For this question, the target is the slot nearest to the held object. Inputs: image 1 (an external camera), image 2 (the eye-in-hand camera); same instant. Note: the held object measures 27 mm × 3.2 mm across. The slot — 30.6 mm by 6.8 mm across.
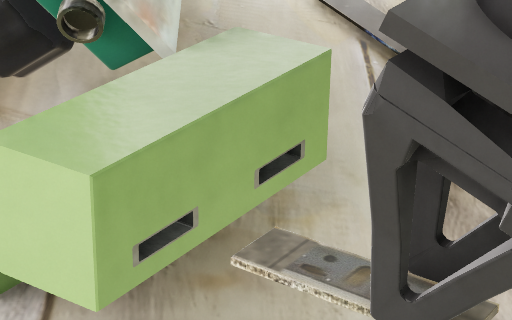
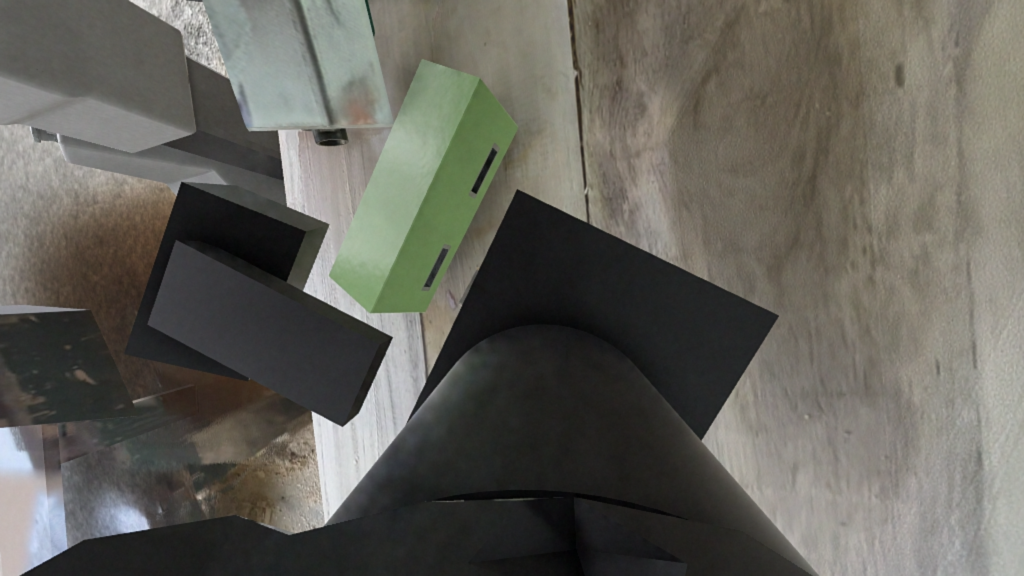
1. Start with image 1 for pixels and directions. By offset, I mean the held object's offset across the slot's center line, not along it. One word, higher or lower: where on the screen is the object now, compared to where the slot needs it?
higher
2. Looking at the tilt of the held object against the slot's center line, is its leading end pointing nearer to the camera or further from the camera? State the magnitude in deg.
0 degrees
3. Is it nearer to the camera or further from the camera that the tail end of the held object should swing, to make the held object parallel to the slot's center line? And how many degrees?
0 degrees
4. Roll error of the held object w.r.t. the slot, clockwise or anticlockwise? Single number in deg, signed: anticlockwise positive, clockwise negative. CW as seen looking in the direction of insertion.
-1
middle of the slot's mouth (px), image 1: [166, 235]
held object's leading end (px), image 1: [253, 244]
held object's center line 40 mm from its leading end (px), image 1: [358, 282]
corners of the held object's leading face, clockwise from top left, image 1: [230, 256], [275, 225], [275, 234], [230, 265]
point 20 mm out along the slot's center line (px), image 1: [213, 252]
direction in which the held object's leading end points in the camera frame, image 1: [-0.83, -0.26, 0.49]
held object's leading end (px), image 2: [468, 285]
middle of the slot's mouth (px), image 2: [436, 268]
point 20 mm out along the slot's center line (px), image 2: [456, 282]
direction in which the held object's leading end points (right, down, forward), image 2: [-0.77, -0.51, 0.38]
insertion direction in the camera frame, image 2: [-0.77, -0.50, 0.39]
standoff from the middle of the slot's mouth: 33 mm
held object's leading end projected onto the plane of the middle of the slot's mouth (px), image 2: [434, 261]
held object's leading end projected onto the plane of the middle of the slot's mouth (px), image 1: [174, 217]
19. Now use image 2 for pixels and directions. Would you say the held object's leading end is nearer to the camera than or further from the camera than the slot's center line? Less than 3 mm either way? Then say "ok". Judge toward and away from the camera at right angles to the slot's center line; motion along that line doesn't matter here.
nearer
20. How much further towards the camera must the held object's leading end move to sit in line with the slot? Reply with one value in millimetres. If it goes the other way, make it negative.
-6
